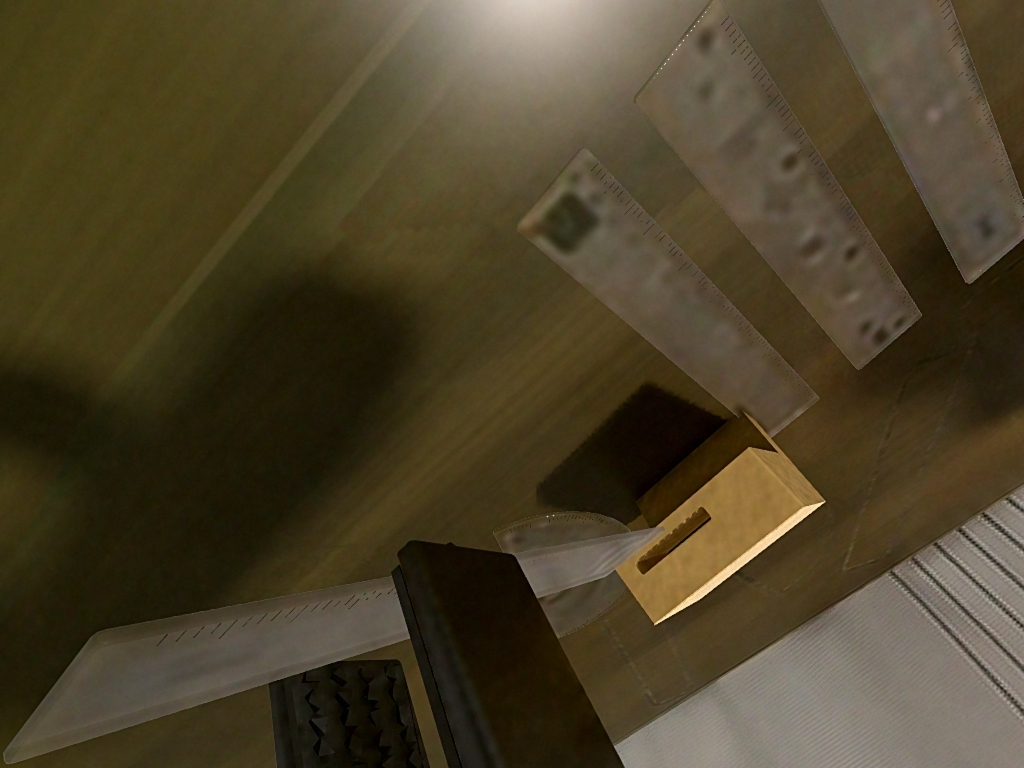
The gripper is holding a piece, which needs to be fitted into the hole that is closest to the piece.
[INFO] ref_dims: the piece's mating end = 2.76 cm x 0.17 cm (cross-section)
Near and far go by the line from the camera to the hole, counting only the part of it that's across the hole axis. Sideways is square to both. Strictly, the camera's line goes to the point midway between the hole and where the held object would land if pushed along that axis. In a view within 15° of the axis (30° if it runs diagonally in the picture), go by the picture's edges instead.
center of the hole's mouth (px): (671, 541)
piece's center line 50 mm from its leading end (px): (557, 571)
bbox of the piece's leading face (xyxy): [604, 526, 666, 576]
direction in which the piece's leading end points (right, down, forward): [0.57, 0.13, 0.81]
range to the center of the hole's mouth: 20.6 cm
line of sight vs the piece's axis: 24°
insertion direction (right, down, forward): [0.55, 0.13, 0.82]
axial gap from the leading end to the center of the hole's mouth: 5 mm
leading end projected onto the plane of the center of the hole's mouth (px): (640, 550)
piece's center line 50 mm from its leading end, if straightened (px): (560, 571)
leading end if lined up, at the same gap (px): (666, 542)

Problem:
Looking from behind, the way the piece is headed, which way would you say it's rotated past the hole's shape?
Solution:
Clockwise.

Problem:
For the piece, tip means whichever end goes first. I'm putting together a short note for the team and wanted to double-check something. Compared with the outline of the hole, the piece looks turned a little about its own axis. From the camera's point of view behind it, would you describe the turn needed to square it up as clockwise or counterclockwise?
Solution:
Counterclockwise

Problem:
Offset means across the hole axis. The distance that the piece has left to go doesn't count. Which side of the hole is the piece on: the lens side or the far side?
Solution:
the far side

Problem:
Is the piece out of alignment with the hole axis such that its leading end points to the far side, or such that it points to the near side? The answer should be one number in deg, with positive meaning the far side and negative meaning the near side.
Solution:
-1
